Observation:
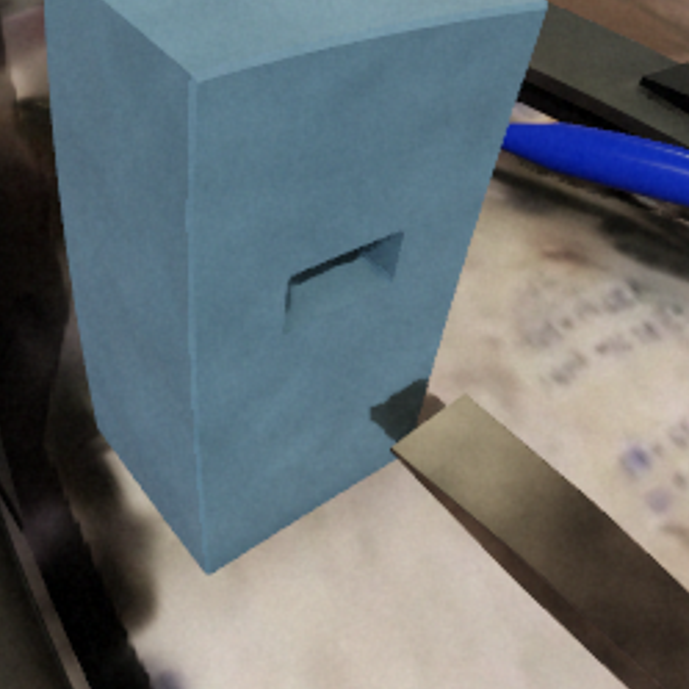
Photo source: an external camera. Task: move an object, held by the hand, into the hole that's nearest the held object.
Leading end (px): (428, 421)

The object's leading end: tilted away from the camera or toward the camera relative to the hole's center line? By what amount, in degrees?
Toward, 6 deg

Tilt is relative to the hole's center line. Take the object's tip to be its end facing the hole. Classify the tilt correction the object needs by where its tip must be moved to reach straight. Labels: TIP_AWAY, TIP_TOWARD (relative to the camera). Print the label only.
TIP_AWAY

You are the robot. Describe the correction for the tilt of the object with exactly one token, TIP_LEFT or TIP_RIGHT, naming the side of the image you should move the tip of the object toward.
TIP_RIGHT
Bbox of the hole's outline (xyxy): [282, 229, 405, 335]
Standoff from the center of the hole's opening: 18.0 mm
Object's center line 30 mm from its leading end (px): (668, 648)
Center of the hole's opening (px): (343, 280)
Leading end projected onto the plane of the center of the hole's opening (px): (313, 303)

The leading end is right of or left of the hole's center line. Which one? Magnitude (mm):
Left, 3.8 mm

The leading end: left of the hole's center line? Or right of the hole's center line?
Left
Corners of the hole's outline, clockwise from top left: (287, 277), (405, 229), (392, 284), (282, 335)

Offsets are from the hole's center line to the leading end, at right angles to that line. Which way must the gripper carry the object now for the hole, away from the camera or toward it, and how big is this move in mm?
Away from the camera, 0.9 mm.
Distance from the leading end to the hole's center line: 3.9 mm
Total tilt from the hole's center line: 7 deg
